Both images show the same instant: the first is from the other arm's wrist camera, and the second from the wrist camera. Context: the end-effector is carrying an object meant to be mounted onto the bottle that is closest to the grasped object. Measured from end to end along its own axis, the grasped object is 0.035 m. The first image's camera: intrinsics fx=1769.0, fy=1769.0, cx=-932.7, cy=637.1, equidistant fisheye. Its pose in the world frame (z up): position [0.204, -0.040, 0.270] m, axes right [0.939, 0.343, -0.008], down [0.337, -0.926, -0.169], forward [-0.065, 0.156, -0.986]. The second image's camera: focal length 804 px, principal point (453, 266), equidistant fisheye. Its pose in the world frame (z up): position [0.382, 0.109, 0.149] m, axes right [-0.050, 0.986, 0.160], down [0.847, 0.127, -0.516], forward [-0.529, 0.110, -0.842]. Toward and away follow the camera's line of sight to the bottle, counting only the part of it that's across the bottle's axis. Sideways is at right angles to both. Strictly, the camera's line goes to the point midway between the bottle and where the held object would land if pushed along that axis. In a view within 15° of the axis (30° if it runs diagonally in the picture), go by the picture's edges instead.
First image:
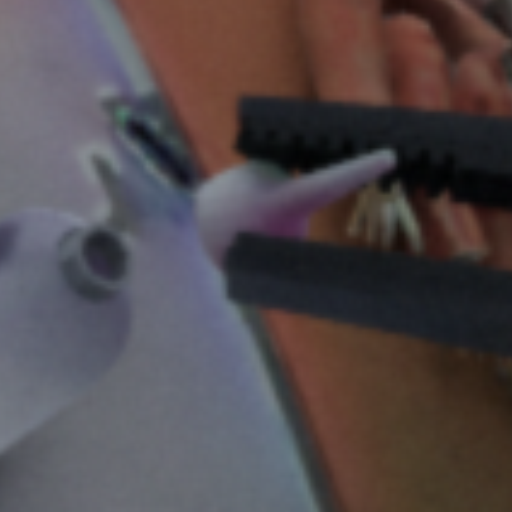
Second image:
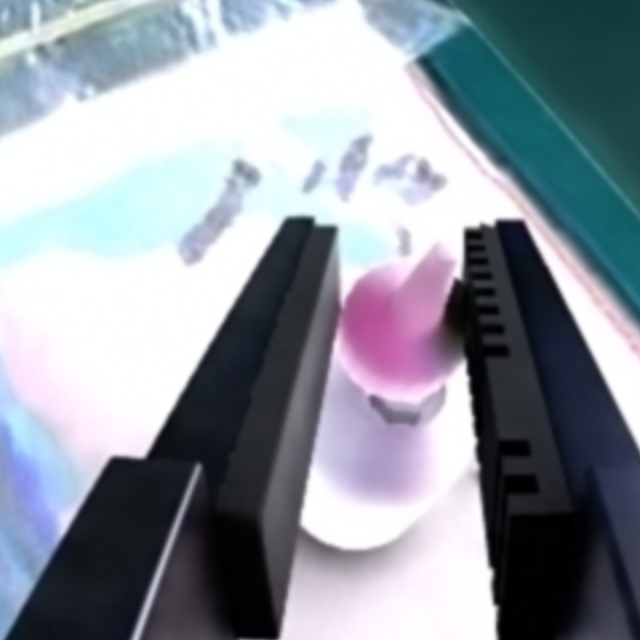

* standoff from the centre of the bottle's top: 28.2 mm
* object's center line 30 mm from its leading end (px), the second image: (434, 264)
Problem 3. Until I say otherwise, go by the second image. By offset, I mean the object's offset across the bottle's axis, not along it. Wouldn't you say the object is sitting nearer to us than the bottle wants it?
Yes
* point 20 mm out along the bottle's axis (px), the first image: (166, 211)
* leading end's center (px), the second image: (398, 339)
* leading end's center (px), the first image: (227, 230)
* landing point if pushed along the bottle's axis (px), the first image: (136, 291)
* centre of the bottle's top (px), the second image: (408, 378)
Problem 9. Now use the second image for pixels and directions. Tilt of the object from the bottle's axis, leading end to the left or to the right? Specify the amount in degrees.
left, 4°
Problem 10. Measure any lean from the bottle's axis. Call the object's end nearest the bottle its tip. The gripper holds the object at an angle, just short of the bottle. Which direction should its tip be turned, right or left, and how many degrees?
Right, 4 degrees
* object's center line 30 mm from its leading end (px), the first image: (367, 170)
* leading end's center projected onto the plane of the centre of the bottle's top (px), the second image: (381, 415)
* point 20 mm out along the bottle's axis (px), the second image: (423, 323)
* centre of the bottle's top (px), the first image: (105, 255)
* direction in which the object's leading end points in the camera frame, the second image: [-0.18, 0.32, 0.93]
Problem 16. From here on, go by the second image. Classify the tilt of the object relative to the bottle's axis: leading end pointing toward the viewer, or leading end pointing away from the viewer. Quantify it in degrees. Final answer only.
away, 12°
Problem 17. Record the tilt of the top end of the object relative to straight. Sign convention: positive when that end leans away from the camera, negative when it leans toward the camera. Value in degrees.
-12°
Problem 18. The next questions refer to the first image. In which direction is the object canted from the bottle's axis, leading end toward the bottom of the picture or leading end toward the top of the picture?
up
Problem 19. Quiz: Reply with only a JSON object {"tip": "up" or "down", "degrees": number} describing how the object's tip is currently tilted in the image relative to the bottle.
{"tip": "up", "degrees": 8}
